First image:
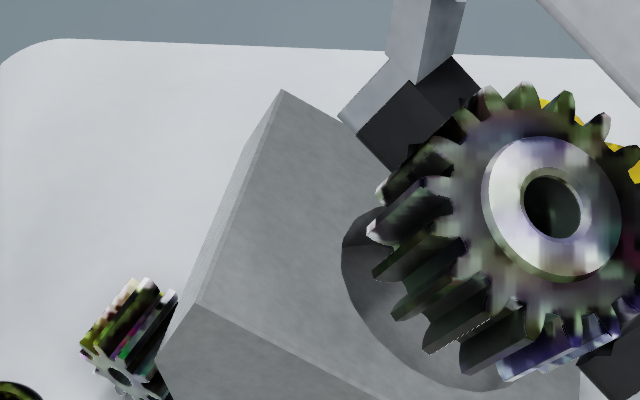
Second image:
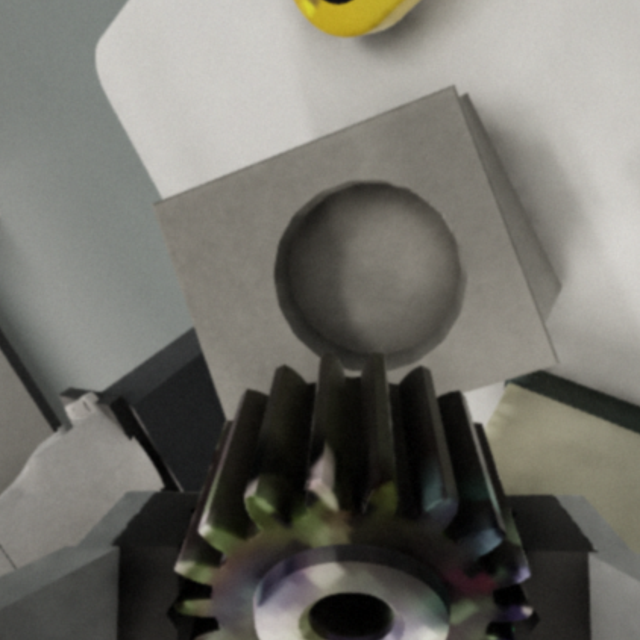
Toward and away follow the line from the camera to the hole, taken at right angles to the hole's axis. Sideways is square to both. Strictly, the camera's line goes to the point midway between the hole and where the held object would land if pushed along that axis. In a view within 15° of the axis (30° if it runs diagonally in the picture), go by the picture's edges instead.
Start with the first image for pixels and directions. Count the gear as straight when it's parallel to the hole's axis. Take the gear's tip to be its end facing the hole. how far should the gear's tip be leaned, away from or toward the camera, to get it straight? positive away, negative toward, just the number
-20°
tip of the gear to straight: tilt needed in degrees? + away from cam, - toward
-20°
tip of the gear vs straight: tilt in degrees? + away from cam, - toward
+20°
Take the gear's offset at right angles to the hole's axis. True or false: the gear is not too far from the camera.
True
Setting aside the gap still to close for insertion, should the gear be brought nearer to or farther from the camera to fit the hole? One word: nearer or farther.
farther
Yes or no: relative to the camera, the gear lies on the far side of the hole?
No
